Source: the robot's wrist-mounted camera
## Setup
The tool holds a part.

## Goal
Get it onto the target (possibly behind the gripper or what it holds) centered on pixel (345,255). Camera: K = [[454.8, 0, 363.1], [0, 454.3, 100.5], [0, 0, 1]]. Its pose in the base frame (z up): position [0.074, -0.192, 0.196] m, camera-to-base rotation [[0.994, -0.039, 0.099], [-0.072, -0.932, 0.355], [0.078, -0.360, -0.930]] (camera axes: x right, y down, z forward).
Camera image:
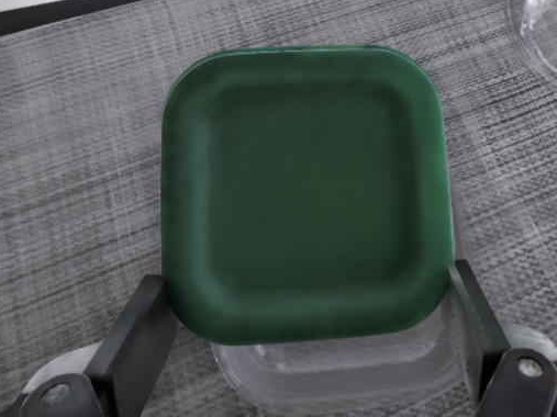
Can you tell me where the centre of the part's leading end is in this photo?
(308, 184)
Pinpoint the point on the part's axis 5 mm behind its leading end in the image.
(307, 185)
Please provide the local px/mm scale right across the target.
3.0
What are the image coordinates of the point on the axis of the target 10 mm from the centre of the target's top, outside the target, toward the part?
(346, 254)
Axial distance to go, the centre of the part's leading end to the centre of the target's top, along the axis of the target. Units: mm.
Unclear when looking along the axis: probably 11 to 28 mm. A side view would settle it.
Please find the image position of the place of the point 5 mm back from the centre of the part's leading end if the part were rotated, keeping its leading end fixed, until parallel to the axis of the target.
(308, 181)
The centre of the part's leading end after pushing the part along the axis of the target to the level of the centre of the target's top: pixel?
(310, 192)
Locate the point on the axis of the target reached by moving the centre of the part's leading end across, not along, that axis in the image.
(347, 253)
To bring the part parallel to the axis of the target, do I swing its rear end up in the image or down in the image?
Up
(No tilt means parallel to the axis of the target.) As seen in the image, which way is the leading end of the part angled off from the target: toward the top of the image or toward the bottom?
top
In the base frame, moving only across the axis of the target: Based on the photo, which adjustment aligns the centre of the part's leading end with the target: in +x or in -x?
+x
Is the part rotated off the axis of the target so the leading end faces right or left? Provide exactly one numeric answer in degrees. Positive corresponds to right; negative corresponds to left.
0
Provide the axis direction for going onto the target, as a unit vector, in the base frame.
[0.00, 0.00, -1.00]
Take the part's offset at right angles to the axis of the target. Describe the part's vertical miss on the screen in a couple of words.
Too far up
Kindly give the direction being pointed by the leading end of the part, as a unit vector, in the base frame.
[0.02, 0.23, -0.97]
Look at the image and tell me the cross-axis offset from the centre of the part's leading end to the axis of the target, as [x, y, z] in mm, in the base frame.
[10.9, -21.7, 0.0]
